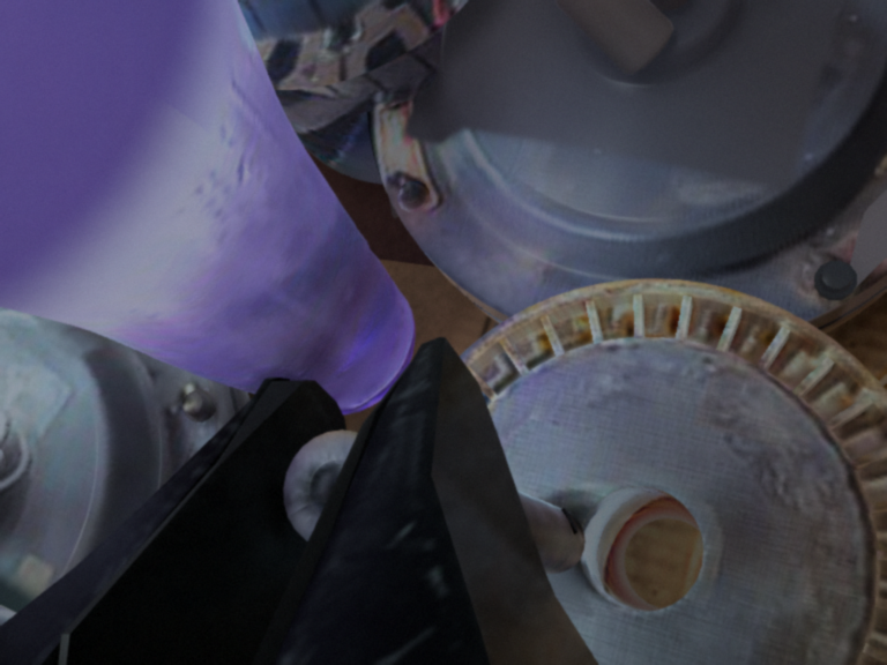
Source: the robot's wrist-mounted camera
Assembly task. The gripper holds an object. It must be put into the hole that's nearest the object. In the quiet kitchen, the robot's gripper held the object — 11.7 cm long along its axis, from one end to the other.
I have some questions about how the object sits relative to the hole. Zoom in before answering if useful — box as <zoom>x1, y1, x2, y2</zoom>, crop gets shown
<zoom>360, 275, 750, 665</zoom>
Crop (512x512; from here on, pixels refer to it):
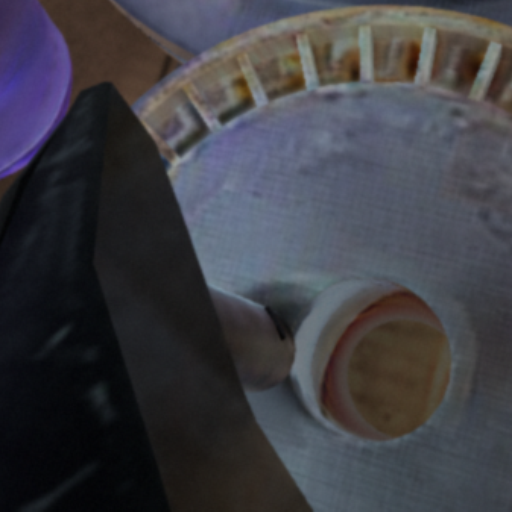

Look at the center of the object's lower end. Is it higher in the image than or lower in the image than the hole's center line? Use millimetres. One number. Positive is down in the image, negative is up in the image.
-1.1

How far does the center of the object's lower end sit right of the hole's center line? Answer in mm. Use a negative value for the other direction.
-16.9
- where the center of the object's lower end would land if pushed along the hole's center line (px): (268, 353)
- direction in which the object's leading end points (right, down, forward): [0.29, 0.25, 0.92]
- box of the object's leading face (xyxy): [211, 305, 296, 392]
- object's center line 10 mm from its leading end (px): (241, 345)
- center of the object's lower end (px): (253, 348)
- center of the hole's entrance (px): (367, 358)

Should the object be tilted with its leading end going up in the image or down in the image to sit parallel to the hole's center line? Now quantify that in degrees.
down, 1 degree

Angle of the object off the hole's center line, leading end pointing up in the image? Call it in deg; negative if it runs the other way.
1
